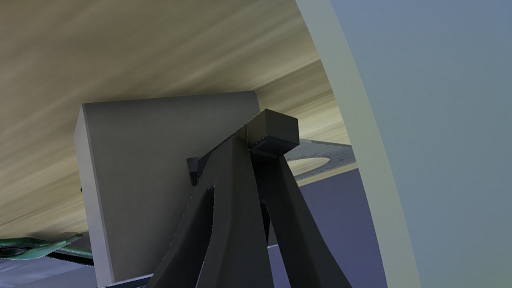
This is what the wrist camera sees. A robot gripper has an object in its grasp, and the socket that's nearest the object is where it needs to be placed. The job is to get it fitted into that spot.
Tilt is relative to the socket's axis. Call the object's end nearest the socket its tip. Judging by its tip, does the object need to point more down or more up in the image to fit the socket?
up
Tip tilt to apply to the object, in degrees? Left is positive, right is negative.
-11.1°
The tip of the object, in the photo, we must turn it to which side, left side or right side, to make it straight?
right
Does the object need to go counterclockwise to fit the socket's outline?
Yes
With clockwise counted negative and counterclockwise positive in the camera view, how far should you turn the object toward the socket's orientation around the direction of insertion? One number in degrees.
+16.8°
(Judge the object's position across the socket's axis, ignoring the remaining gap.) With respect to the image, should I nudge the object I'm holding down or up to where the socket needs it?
up
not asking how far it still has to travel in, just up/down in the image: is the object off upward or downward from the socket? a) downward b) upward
a
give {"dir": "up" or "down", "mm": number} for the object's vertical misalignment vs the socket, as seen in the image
{"dir": "down", "mm": 3.0}
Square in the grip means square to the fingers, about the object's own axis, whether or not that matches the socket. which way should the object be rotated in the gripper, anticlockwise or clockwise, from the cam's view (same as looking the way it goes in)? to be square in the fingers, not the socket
clockwise
